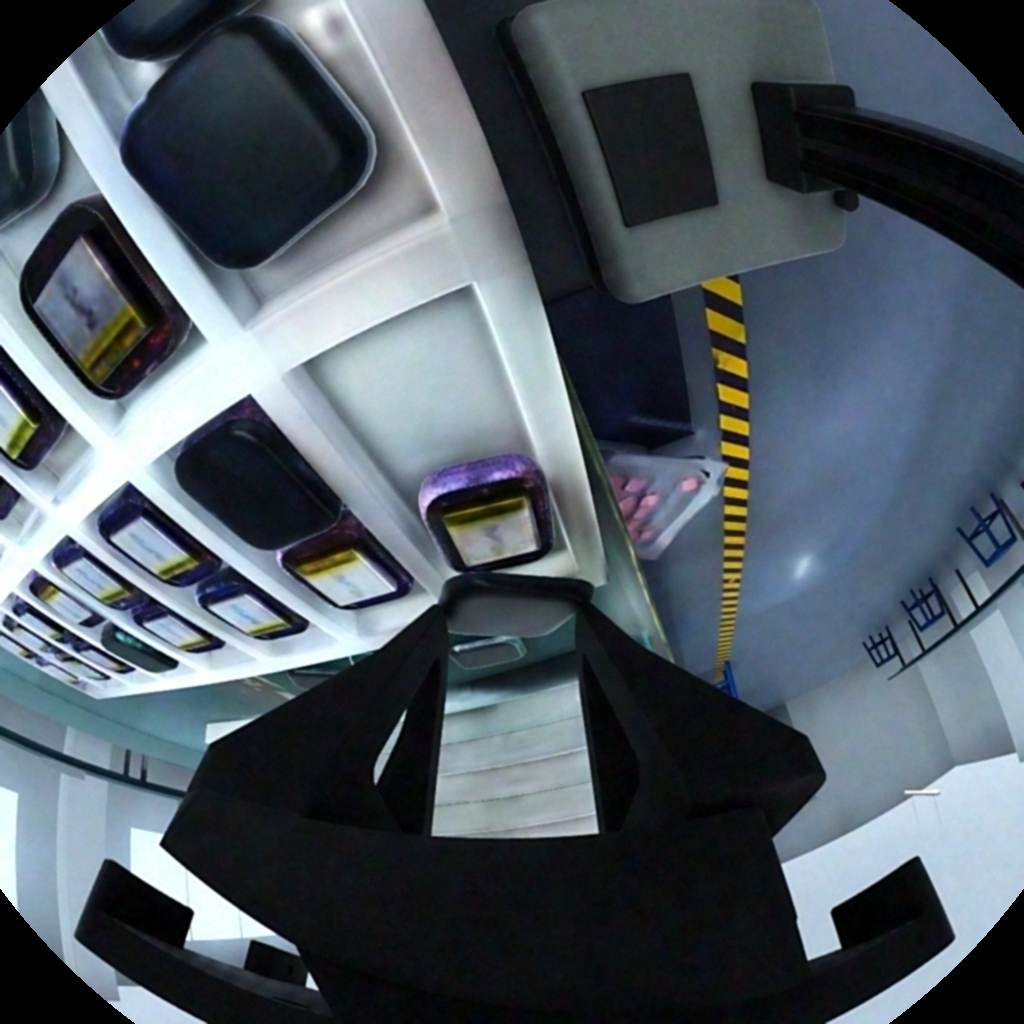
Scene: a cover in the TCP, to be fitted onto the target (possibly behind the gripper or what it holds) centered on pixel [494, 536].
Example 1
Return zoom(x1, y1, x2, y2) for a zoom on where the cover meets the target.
zoom(400, 380, 680, 660)
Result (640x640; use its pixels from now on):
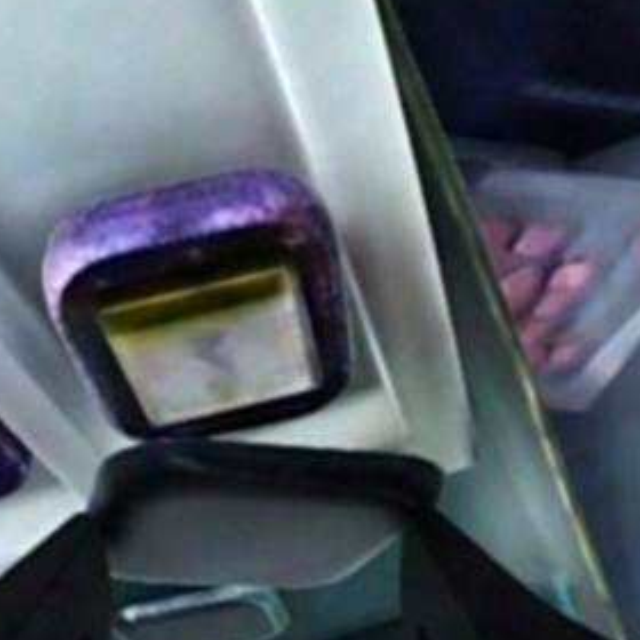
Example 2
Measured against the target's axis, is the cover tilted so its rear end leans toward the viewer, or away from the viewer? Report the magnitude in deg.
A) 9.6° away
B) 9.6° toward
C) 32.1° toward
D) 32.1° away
A
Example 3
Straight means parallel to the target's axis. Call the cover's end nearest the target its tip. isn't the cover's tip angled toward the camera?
yes
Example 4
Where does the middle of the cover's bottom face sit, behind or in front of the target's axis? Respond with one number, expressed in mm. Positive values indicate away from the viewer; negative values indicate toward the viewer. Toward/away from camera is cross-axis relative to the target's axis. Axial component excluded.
-3.3
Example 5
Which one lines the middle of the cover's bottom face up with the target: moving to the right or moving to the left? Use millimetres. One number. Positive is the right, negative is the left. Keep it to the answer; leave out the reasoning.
-0.5
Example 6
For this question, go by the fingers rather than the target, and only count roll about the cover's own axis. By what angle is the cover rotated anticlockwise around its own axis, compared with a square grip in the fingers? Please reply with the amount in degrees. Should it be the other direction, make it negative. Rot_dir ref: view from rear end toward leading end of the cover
-16.0
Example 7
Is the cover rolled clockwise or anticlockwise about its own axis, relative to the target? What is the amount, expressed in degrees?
Clockwise, 24.3°
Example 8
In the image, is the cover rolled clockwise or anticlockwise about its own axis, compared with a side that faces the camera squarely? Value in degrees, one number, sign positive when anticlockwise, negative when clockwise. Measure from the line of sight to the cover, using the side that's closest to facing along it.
-14.2
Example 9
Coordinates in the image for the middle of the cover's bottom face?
(247, 515)
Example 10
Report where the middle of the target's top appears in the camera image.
(216, 356)
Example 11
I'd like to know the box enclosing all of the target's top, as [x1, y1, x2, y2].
[90, 264, 326, 432]
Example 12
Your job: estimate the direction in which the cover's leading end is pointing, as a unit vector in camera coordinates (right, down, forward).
[-0.02, -0.86, 0.50]
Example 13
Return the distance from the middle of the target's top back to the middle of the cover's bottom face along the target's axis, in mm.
26.8 mm
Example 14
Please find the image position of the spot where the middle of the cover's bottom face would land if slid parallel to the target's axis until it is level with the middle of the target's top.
(218, 341)
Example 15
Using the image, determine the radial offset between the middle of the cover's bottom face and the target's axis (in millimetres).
3.4 mm
